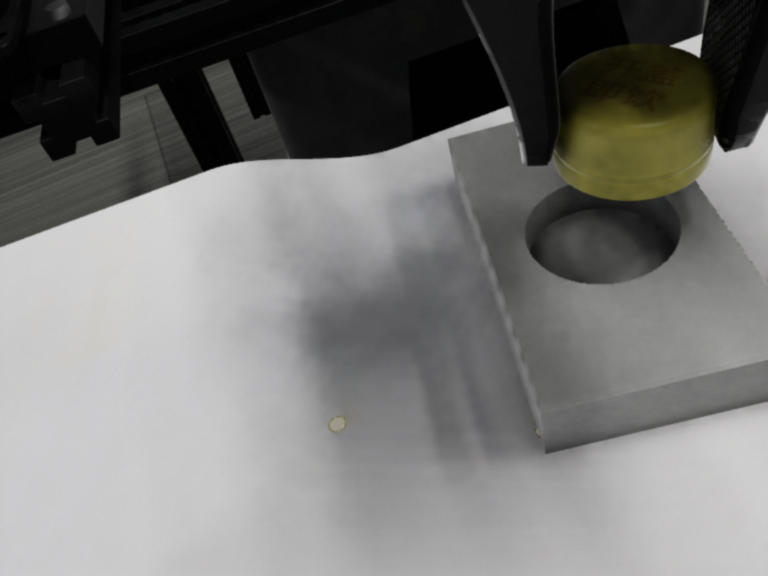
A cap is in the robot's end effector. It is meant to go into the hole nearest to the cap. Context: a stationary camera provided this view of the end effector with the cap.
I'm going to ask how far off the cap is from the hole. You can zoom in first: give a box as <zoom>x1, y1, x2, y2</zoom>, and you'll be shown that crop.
<zoom>358, 0, 768, 410</zoom>
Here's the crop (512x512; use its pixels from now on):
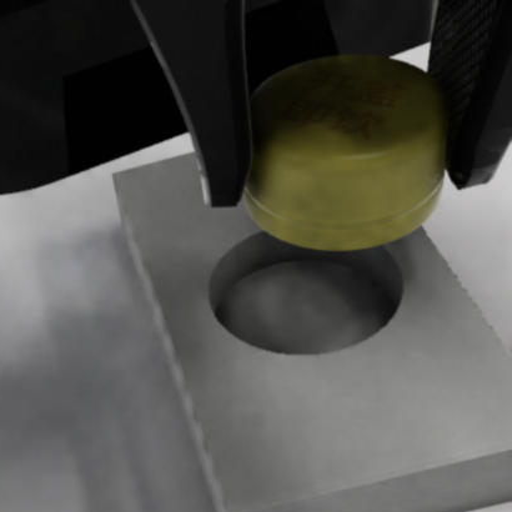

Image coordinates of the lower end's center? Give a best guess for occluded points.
(339, 189)

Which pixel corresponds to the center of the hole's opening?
(302, 285)

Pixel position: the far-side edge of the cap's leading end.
(338, 134)

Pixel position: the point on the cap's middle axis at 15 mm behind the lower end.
(342, 110)

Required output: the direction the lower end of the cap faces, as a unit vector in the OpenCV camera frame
[0.20, 0.67, 0.71]

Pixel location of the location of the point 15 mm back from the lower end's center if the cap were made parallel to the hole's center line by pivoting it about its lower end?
(341, 112)

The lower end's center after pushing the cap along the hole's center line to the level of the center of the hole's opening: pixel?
(337, 281)
